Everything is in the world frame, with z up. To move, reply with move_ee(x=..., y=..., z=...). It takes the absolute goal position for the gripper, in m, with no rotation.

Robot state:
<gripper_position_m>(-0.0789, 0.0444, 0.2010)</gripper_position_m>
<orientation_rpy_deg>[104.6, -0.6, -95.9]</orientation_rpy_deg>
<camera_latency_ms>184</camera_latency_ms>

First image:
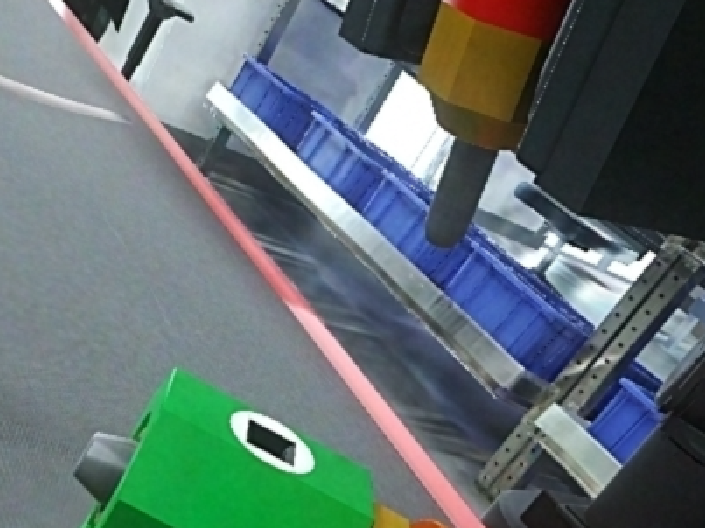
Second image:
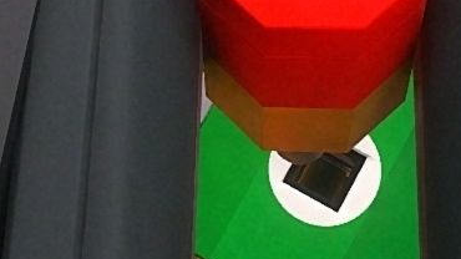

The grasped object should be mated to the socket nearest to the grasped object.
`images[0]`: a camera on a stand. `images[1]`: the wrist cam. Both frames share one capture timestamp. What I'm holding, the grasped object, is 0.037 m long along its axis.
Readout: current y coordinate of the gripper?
0.0444 m
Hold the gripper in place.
move_ee(x=-0.0789, y=0.0444, z=0.2010)
